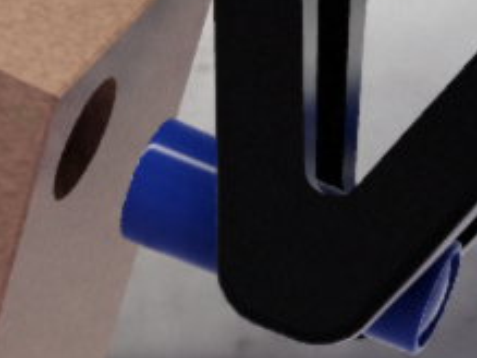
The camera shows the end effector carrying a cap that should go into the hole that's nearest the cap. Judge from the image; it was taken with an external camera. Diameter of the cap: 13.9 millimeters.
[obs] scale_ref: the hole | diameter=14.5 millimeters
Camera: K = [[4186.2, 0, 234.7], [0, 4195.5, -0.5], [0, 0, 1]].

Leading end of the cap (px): [148, 178]
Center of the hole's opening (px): [85, 138]
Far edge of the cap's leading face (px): [162, 184]
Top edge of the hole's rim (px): [113, 77]
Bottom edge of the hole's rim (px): [56, 200]
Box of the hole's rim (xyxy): [53, 77, 116, 200]
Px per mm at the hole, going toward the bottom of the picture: 9.3
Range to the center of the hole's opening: 45.2 cm
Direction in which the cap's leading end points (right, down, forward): [-0.90, -0.36, 0.24]
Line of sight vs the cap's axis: 76 degrees
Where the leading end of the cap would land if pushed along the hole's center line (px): [78, 145]

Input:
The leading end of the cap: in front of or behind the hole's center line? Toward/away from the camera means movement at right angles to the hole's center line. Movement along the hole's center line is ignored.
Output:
In front

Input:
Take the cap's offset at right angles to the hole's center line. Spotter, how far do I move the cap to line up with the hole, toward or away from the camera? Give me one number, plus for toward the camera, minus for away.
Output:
-1.6 mm

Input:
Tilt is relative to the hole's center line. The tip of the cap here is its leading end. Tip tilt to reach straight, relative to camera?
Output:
2° toward the camera.

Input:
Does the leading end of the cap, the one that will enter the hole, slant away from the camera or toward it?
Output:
away

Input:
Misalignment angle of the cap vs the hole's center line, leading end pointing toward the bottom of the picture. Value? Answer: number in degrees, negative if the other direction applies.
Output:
2

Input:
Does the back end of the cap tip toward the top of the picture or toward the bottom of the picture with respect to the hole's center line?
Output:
Up
